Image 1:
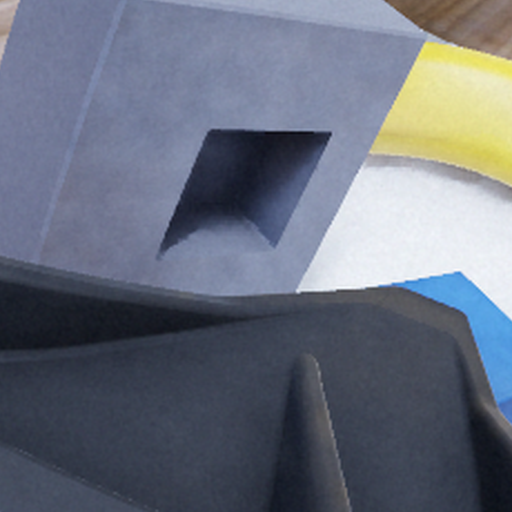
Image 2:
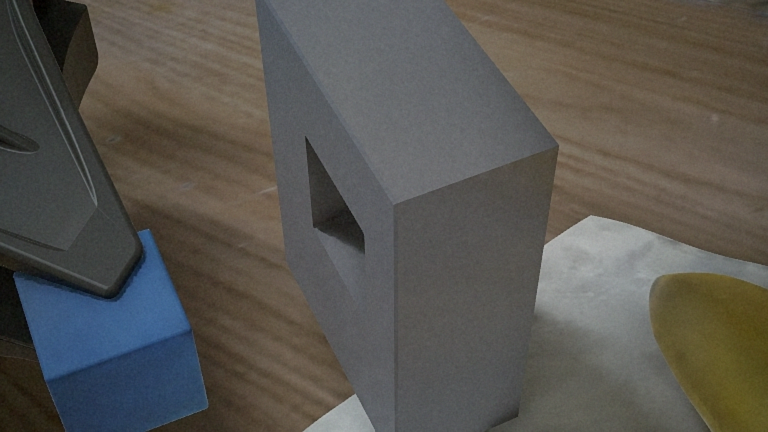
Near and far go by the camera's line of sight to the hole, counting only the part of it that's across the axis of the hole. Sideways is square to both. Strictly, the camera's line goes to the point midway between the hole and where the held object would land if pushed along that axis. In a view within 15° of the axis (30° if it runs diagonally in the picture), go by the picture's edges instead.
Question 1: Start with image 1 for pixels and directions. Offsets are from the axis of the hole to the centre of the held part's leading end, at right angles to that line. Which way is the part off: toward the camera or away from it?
Away from the camera, 5.6 mm.
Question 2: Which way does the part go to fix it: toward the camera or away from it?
Toward the camera, 5.6 mm.
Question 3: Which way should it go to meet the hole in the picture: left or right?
Left
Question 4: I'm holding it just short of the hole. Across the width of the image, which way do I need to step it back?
To the left.
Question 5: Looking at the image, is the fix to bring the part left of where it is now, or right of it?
The fix is to bring it left.
